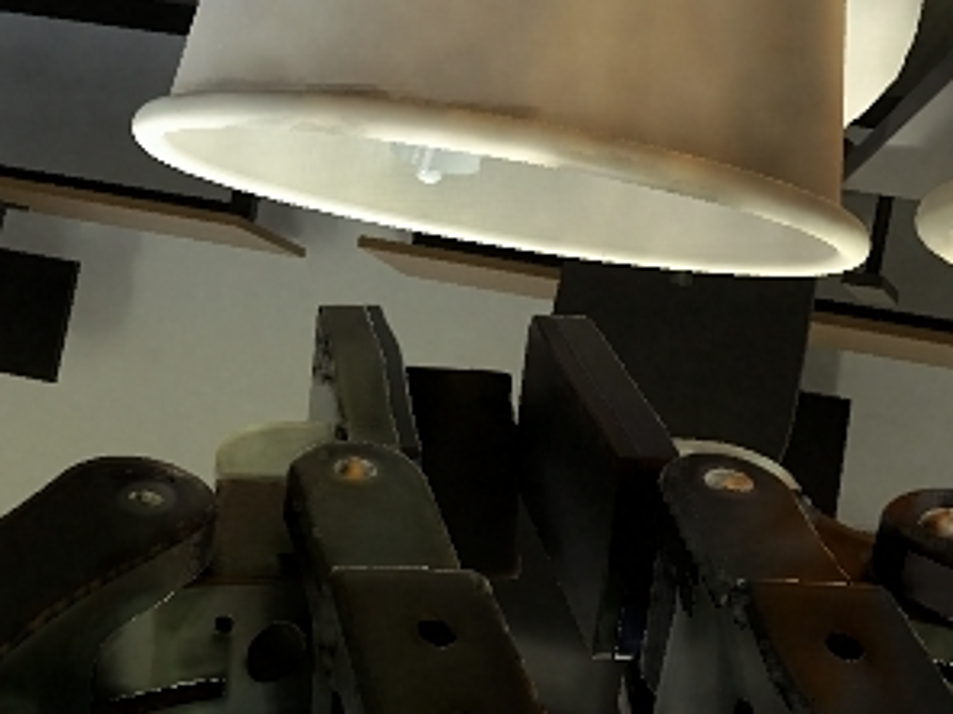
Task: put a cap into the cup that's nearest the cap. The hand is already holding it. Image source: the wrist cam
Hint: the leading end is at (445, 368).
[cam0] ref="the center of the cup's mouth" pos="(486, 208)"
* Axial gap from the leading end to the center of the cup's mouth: 20.3 mm
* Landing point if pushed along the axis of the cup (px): (474, 202)

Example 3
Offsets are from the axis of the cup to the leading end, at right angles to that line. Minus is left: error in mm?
-1.6 mm
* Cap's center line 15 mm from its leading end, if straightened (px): (424, 495)
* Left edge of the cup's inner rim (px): (156, 151)

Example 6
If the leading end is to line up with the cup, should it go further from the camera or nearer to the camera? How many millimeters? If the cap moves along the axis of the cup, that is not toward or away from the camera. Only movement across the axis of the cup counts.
Unclear from this view: probably between 3.0 mm nearer and 12.0 mm further. I'd look again from closer, or from another side.

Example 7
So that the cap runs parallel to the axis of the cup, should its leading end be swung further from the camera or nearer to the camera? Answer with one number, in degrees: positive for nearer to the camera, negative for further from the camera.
1

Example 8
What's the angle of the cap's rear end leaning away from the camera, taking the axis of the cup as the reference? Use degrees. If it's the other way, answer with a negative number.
-1
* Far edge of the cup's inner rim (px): (480, 240)
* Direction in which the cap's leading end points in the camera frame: [0.05, -0.99, 0.16]

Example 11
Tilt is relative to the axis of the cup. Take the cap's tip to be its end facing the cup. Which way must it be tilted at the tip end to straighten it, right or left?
right

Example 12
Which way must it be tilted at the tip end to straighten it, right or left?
right
